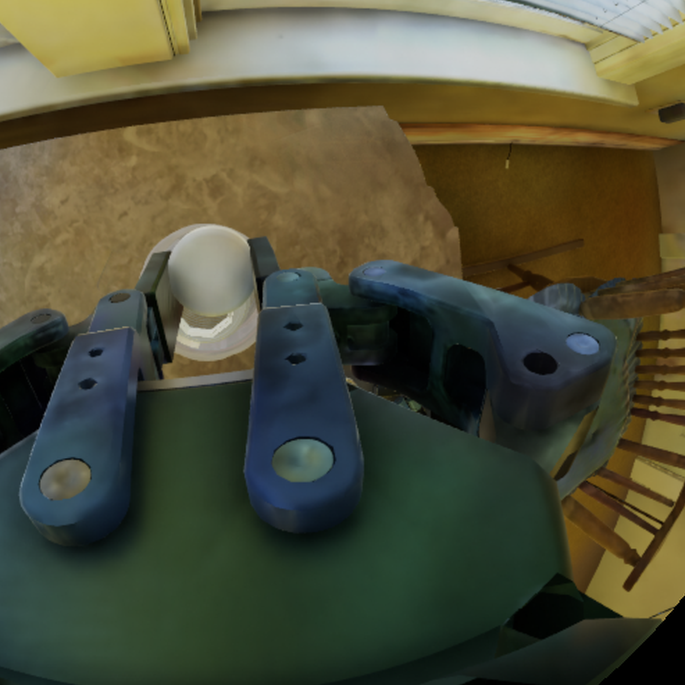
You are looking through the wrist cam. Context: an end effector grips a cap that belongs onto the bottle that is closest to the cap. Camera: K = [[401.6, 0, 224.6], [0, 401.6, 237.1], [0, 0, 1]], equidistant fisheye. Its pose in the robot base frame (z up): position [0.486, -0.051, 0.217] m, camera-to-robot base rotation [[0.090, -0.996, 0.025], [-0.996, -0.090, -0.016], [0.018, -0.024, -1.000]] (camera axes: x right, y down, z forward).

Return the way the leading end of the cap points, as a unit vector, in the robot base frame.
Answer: [0.12, -0.01, -0.99]
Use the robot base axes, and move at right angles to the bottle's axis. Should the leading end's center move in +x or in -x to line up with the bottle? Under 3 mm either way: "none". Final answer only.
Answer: -x
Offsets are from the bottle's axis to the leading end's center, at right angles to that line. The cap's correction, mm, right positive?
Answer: -4 mm
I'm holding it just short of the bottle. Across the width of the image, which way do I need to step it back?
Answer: To the left.
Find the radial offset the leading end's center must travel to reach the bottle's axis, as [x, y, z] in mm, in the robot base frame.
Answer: [-13.9, 2.5, 0.0]
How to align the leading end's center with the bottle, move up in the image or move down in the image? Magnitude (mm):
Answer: 14 mm down
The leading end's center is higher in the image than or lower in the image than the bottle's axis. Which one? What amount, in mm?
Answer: 14 mm higher
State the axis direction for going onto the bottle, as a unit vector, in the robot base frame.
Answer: [0.00, 0.00, -1.00]
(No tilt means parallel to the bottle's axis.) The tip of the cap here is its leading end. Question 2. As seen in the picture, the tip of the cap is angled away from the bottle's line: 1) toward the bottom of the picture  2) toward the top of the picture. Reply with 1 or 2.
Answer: 2
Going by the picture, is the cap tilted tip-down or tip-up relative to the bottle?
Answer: tip-up
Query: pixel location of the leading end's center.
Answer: [213, 268]
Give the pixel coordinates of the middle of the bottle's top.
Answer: [202, 306]
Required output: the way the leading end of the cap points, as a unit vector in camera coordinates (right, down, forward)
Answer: [0.00, -0.09, 1.00]
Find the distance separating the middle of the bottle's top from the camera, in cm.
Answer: 13.9 cm
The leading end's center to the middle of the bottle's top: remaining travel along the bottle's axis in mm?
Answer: Unclear from nearly end-on: about 0 to 10 mm. A look from the side would settle it.
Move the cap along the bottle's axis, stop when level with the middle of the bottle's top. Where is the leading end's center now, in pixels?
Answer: [213, 267]
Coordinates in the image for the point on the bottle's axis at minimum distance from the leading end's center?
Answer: [201, 309]
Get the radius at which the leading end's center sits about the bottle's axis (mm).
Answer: 14
